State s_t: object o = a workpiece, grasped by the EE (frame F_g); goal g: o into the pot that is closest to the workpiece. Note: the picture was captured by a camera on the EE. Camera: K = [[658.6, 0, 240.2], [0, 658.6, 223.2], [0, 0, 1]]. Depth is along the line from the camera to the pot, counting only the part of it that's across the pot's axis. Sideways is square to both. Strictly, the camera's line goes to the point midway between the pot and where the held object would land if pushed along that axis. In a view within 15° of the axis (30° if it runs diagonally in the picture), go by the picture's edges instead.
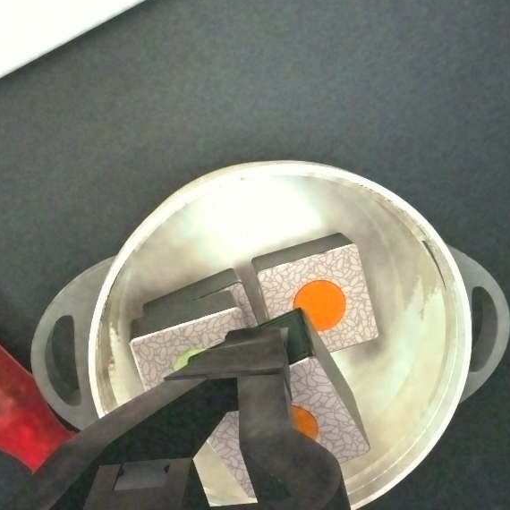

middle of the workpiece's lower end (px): x=271, y=376
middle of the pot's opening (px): x=286, y=357
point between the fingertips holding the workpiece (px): x=276, y=396
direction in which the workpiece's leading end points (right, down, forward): [-0.06, -0.46, 0.89]
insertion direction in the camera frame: [-0.11, -0.21, 0.97]
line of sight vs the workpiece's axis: 41°
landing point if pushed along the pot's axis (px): x=266, y=362

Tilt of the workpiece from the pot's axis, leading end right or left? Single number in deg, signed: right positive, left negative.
8

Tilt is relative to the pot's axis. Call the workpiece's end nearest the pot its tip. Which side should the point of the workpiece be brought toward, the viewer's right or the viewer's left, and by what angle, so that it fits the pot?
The viewer's left, 8°

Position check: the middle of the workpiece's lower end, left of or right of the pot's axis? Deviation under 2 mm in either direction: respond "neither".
left

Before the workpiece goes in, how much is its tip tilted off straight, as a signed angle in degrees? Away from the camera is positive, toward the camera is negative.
-13°

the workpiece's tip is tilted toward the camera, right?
yes
